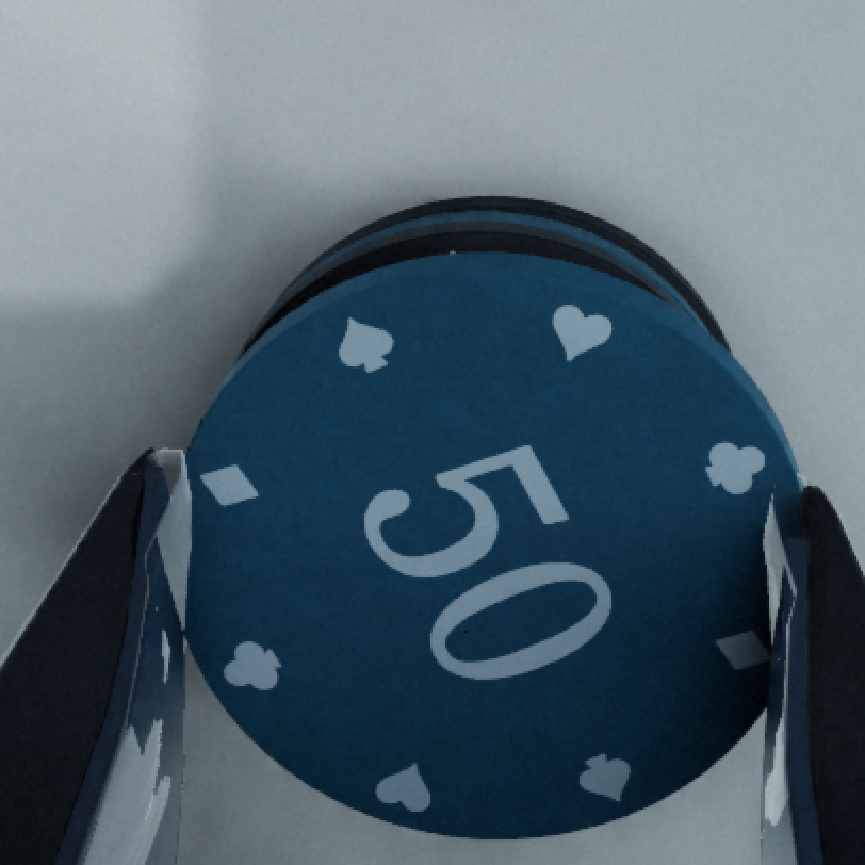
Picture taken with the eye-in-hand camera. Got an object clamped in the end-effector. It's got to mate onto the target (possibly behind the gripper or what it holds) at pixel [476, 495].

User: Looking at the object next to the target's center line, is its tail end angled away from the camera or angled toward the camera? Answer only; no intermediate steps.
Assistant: away
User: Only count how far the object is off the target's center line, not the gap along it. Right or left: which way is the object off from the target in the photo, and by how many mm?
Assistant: Right, 1.0 mm
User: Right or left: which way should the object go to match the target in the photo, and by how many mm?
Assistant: Left, 1.0 mm
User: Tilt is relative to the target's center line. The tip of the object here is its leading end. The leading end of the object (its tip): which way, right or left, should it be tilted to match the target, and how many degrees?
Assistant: Left, 4.7°
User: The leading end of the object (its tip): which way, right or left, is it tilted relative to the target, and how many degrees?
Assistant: Right, 4.7°
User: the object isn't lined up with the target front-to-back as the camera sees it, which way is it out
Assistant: forward, toward the camera
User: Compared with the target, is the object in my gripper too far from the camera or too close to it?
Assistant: It's too close to the camera.
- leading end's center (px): x=493, y=543
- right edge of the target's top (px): x=751, y=489
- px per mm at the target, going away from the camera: 13.3
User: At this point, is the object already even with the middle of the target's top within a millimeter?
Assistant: no
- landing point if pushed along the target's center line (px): x=490, y=423
